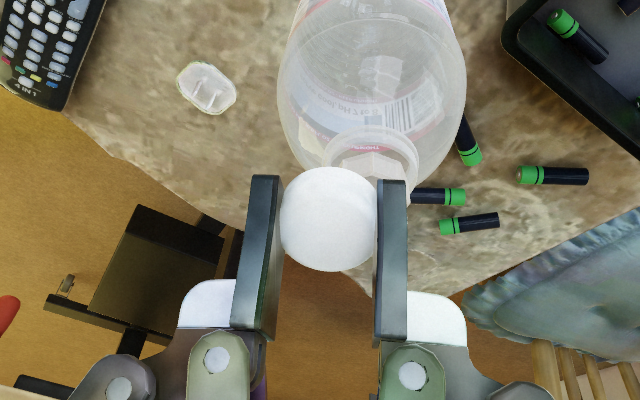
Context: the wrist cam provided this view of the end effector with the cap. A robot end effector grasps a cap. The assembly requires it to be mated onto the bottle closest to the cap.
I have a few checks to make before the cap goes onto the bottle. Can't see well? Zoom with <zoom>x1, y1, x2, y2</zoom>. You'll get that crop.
<zoom>200, 60, 460, 320</zoom>
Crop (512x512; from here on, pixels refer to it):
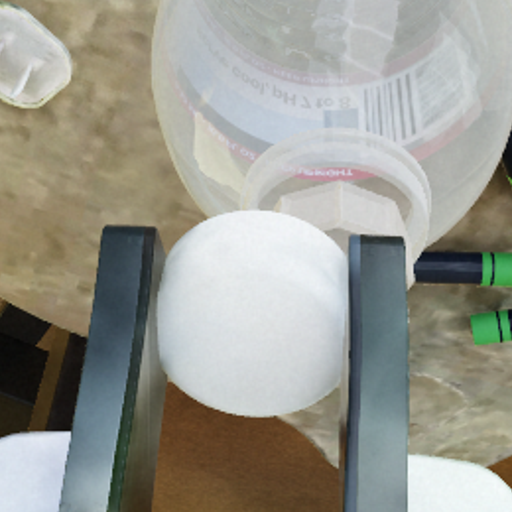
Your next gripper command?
Tilt the cap's rear end 11° to the far side, pivoting on its leading end. Move the cap 10.2 mm right. Then guide it straight on.
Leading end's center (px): (257, 295)
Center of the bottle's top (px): (333, 277)
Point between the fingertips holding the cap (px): (258, 264)
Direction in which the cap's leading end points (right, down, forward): [0.09, -0.56, 0.82]
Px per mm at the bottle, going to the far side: 5.2
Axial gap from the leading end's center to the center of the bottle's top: 3.1 mm
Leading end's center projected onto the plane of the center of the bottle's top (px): (259, 279)
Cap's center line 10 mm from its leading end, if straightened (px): (253, 352)
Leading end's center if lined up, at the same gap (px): (333, 294)
